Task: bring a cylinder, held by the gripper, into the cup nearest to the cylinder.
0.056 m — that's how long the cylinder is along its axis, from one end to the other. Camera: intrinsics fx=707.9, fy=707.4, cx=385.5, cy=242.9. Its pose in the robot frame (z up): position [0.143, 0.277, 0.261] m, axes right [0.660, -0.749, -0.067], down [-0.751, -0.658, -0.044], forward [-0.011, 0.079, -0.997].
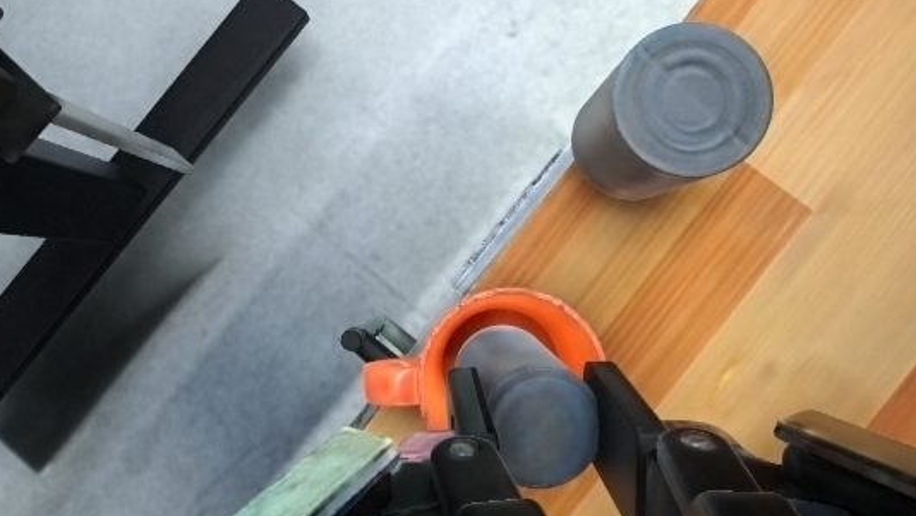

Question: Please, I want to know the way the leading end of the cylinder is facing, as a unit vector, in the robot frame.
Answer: [0.03, 0.11, -0.99]

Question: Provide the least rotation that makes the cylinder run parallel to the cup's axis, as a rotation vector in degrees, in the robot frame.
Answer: [-7, 2, 0]

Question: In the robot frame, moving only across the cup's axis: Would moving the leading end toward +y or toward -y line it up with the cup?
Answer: -y

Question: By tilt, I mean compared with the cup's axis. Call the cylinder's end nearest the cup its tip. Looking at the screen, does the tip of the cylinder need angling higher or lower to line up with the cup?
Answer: Lower

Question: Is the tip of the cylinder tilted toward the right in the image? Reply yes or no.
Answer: no

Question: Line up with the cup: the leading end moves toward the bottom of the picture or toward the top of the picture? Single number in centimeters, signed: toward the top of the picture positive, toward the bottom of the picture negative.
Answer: -0.5

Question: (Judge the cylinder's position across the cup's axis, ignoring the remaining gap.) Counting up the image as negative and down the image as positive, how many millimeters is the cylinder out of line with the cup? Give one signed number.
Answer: -5 mm

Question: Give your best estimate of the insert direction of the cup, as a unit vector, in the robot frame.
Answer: [0.00, 0.00, -1.00]
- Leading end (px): (501, 372)
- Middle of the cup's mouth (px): (512, 383)
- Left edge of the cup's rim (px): (422, 382)
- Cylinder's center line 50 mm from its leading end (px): (538, 425)
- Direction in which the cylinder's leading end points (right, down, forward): [0.00, -0.05, 1.00]
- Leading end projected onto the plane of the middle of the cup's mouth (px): (498, 368)
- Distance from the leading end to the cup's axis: 0.6 cm
